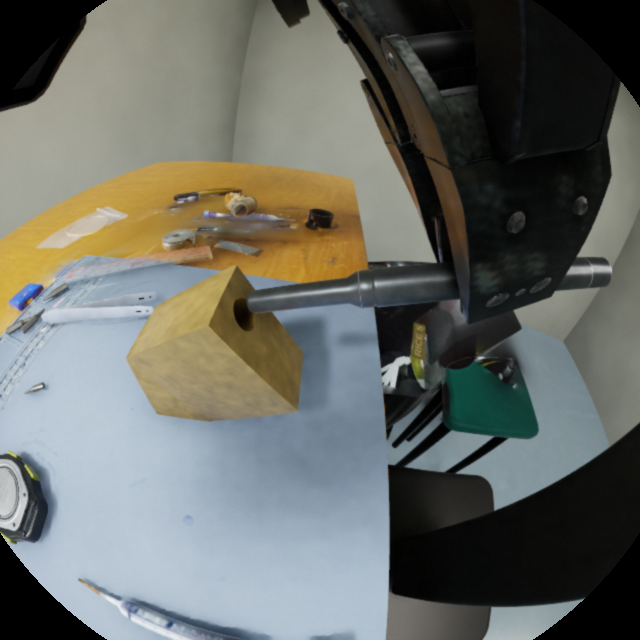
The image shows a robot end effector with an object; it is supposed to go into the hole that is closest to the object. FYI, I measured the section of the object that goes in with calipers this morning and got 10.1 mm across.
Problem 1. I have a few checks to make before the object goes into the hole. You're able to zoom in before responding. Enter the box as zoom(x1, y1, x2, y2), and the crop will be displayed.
zoom(150, 210, 390, 450)
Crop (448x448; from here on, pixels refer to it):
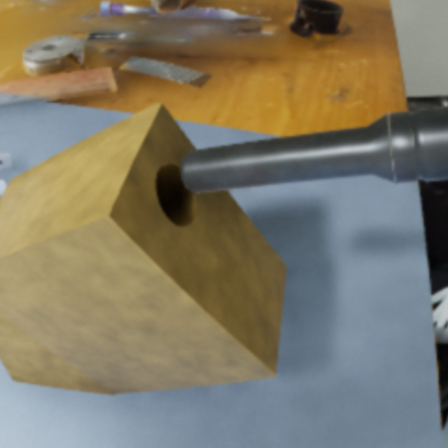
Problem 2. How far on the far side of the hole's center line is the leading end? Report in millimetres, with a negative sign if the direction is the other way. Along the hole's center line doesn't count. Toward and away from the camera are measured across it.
-3.1
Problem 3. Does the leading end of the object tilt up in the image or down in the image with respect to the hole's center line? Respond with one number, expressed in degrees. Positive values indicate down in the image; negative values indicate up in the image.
-11.5
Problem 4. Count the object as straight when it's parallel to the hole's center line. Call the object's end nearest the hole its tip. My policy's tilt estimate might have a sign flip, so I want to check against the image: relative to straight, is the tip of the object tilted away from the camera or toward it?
The tip is tilted toward the camera.
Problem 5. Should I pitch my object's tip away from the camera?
Yes.
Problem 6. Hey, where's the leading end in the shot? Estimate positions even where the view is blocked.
[187, 172]
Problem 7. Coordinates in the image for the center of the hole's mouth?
[176, 194]
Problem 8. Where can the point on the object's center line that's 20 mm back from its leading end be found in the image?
[314, 156]
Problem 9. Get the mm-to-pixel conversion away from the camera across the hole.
3.3
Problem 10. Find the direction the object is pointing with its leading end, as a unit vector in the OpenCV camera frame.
[-0.98, 0.09, 0.19]
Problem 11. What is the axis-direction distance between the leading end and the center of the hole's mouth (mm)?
5.4
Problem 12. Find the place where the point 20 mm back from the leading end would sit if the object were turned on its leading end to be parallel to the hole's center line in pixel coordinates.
[304, 130]
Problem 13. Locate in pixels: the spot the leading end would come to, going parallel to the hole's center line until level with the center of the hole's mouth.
[161, 182]
